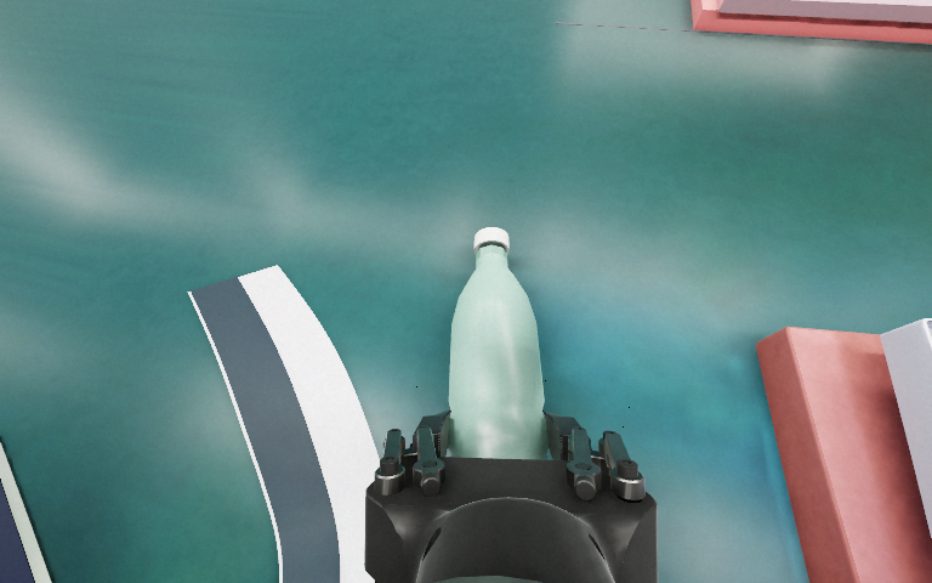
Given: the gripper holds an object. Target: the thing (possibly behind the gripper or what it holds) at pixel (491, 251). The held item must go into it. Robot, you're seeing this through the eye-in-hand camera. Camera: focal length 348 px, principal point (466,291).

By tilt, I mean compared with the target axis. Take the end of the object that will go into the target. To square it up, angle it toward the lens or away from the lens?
Toward the lens
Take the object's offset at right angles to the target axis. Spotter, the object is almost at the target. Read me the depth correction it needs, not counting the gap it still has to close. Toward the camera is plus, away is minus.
-15.5 mm
